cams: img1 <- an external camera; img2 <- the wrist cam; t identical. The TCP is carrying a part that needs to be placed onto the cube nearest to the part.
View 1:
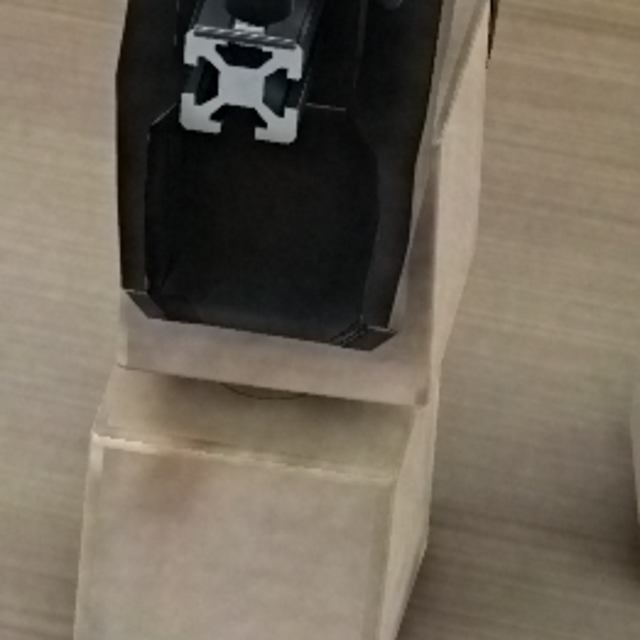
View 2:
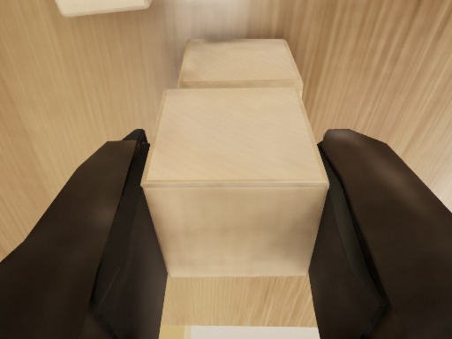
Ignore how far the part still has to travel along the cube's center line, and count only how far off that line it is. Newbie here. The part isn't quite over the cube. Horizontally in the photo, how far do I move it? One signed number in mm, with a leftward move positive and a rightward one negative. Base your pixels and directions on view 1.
+2.2 mm
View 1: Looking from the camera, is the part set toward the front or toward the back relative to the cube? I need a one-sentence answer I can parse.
It is set toward the back.
